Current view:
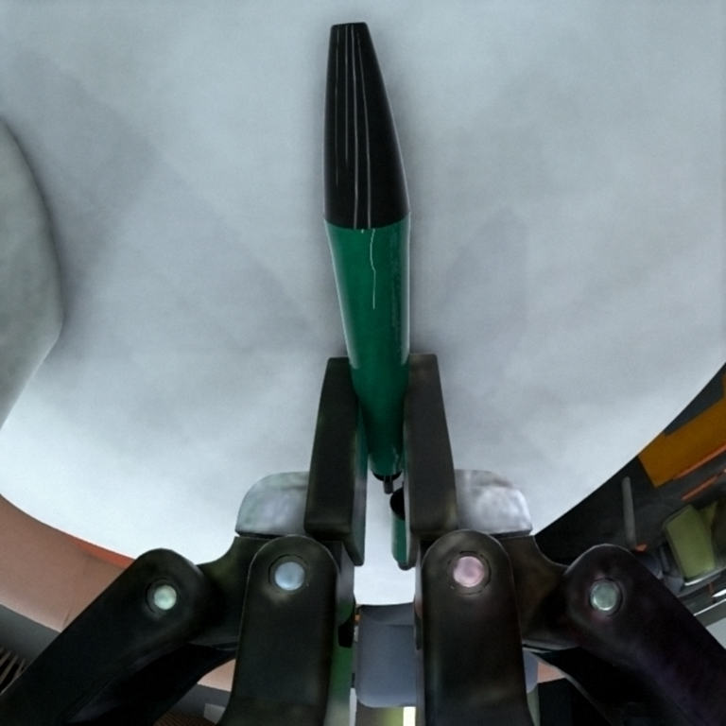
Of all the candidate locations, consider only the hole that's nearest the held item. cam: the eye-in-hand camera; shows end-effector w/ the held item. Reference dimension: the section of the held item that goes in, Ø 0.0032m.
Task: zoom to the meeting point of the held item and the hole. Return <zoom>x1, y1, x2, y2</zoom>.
<zoom>330, 420, 450, 540</zoom>
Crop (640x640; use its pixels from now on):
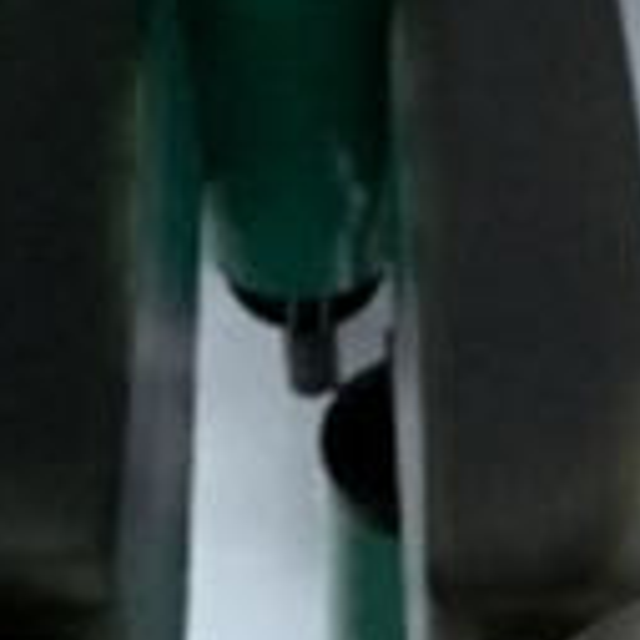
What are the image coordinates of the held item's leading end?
(312, 373)
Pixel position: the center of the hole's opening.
(418, 436)
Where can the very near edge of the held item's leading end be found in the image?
(312, 399)
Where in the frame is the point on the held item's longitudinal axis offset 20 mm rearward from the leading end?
(302, 218)
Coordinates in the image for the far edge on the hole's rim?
(416, 372)
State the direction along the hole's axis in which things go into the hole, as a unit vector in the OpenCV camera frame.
[0.08, 0.77, 0.63]
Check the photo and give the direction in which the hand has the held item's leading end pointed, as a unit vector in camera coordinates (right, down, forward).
[0.08, 0.66, 0.75]
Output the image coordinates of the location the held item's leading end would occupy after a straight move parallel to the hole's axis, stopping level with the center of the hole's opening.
(314, 397)
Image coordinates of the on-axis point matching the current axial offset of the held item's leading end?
(419, 413)
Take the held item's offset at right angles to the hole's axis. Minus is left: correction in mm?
5.9 mm
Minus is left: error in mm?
-5.9 mm
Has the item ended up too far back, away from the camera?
Yes
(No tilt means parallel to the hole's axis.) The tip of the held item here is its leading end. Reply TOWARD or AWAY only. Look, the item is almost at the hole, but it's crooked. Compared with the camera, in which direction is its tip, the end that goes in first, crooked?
AWAY
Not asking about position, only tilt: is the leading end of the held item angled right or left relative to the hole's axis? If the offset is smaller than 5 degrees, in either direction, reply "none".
none
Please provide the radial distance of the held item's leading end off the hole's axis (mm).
6.5
